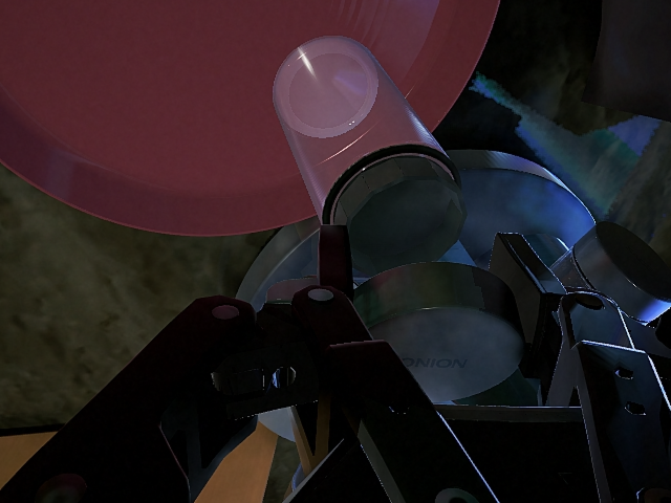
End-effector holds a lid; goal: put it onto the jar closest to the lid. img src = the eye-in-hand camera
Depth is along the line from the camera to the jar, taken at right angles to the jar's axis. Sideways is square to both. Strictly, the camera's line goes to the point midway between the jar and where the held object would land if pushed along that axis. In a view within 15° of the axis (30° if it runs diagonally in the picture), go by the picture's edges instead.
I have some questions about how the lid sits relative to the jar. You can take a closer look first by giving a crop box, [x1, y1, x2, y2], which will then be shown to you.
[240, 120, 590, 470]
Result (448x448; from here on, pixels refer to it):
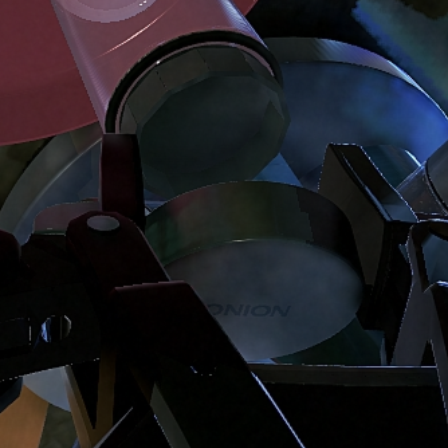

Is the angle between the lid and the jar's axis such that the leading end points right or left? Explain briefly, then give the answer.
Leading end at (238, 251)
10 mm back along its center line: (244, 296)
If it were straight, that would be at (258, 290)
The difference has a component of 15.1 px left
At about 5.43 px/mm, that's 15.1 / 5.43 = 2.8 mm
Its rear end leans asin(2.8 / 10) = 16° that way, so its leading end points right
Final answer: Right

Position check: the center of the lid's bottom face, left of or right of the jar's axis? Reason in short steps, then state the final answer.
Leading end at (238, 251), jar at (211, 140)
Gap along the axis ≈ 31.0 mm
Pushed straight on, it lands at (186, 151)
Its miss has a component of 27.0 px left
Scale that way ≈ 4.55 px/mm
Offset = 27.0 / 4.55 = 5.9 mm
Final answer: Left
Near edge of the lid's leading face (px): (200, 186)
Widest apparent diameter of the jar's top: 169 px
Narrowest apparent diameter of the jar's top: 119 px
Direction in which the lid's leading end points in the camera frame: [-0.02, -0.76, 0.65]
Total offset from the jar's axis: 6.0 mm
